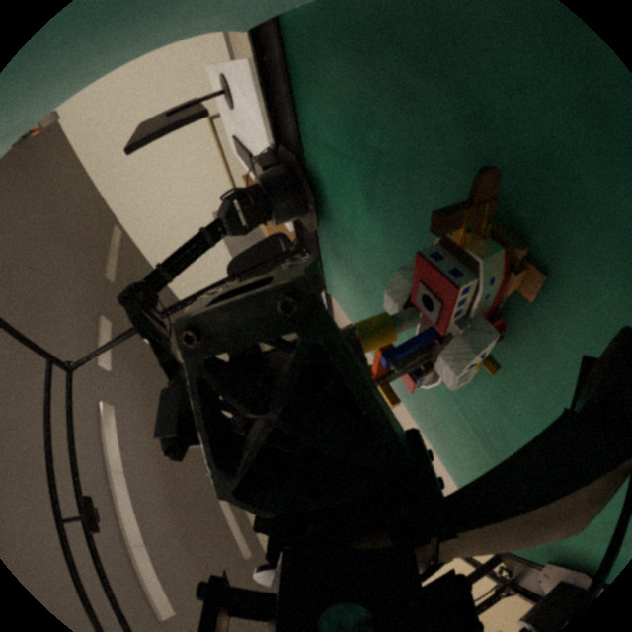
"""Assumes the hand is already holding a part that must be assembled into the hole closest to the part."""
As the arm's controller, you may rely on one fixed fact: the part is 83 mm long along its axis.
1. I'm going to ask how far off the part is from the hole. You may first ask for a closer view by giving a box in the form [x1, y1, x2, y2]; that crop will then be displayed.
[340, 250, 490, 400]
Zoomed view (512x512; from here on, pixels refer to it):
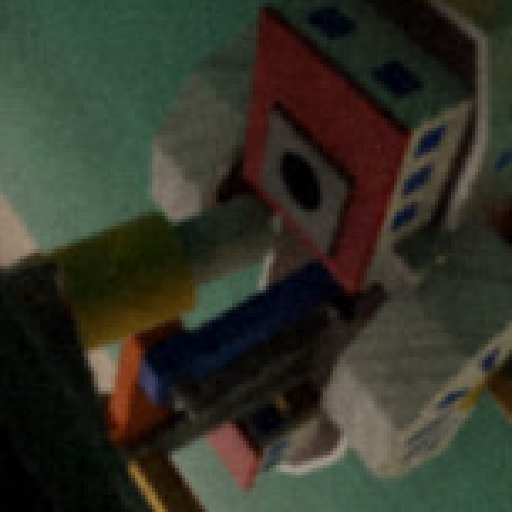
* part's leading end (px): (263, 222)
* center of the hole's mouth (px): (300, 181)
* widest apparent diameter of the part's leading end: 61 px
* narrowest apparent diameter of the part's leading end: 19 px
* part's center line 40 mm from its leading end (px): (89, 294)
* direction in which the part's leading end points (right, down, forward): [0.93, -0.36, -0.02]
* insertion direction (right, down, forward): [0.89, -0.43, 0.14]
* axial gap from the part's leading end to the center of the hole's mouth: 17 mm
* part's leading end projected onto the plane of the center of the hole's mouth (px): (323, 189)
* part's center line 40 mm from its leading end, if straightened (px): (103, 309)
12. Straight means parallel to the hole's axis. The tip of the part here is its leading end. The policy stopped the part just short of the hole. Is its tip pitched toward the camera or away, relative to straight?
Its tip is pitched toward the camera.
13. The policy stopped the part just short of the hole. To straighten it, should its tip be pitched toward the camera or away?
Its tip should be pitched away from the camera.
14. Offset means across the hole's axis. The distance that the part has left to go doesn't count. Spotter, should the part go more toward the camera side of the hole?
No
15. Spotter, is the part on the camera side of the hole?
Yes
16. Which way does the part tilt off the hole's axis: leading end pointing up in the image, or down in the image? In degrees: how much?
down, 6 degrees
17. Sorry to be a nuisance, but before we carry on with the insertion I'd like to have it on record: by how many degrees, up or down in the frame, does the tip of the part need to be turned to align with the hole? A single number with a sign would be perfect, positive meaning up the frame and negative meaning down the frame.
+6°
